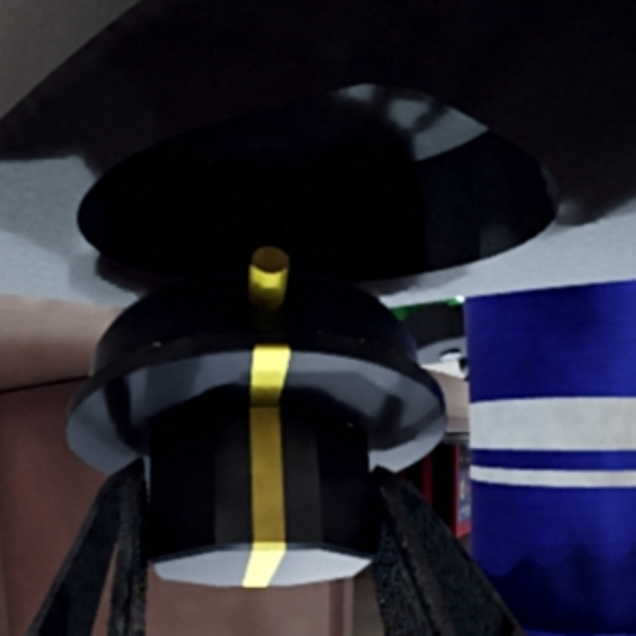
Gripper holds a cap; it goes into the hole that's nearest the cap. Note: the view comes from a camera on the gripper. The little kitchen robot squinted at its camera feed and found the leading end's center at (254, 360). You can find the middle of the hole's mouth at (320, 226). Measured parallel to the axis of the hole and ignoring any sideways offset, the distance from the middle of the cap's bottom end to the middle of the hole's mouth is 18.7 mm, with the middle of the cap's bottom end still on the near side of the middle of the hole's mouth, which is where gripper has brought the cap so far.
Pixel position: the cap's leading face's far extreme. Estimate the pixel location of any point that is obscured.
(263, 420)

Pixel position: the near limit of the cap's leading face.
(238, 266)

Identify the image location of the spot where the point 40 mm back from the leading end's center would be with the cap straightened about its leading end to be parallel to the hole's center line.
(259, 542)

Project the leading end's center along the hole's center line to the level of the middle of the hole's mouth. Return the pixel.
(250, 277)

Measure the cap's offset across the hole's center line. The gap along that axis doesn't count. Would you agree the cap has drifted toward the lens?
No

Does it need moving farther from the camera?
No.

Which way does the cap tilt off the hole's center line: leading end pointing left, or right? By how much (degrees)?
Left, 1.3°

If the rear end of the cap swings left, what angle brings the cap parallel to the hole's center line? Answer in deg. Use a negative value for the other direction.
1.3

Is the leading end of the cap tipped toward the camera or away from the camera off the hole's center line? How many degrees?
Away, 21.7°

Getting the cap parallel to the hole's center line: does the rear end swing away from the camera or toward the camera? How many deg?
Away, 21.7°

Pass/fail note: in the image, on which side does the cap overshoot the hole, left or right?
Left

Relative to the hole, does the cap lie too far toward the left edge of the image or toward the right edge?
It lies too far toward the left edge.
